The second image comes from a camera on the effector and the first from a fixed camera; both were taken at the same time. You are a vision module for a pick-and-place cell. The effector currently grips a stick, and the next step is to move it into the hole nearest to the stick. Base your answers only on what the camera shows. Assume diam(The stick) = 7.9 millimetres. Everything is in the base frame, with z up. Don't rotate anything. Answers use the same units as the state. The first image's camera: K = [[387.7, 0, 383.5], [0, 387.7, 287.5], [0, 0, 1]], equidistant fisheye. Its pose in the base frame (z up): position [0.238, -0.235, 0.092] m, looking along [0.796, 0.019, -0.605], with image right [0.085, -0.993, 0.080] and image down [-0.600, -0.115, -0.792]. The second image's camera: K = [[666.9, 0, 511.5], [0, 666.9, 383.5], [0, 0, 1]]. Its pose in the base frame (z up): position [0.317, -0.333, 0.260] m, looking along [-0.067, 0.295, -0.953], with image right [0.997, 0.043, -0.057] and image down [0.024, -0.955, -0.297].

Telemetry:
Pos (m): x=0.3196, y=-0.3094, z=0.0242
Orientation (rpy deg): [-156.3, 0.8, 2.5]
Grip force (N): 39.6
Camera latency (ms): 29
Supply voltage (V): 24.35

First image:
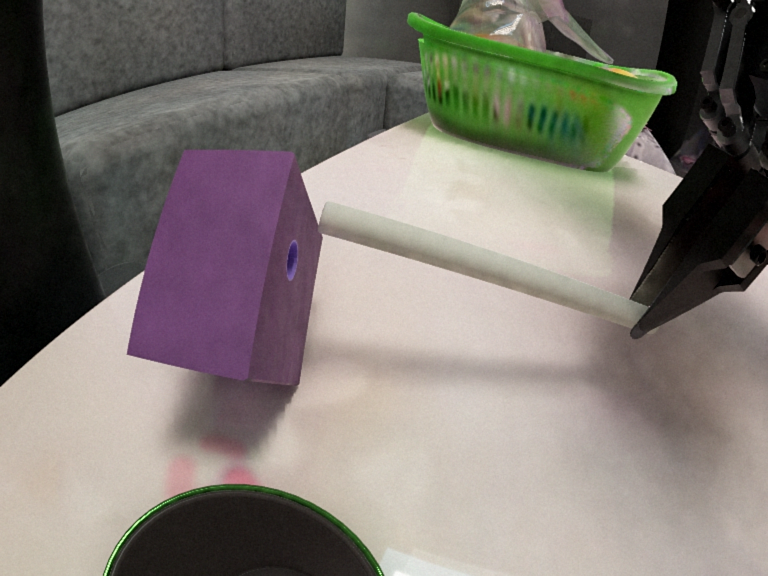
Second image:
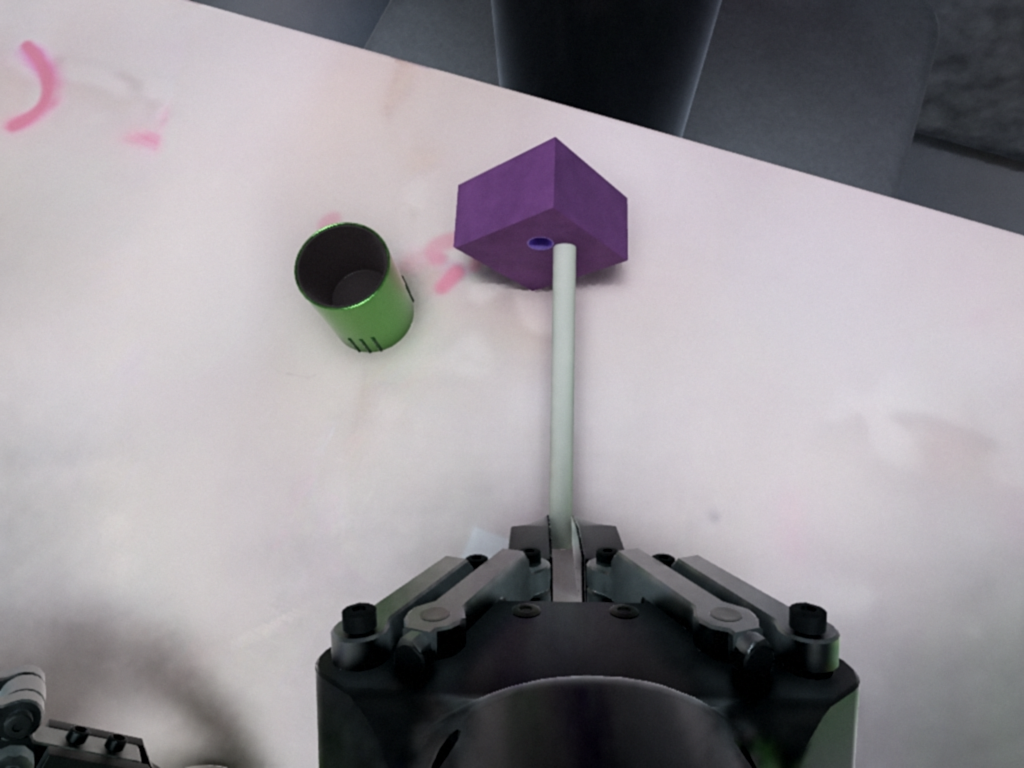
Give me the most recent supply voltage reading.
24.35 V
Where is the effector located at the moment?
x=0.3196, y=-0.3094, z=0.0242
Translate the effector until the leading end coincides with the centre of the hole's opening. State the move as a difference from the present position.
x=-0.0088, y=0.0051, z=-0.0075
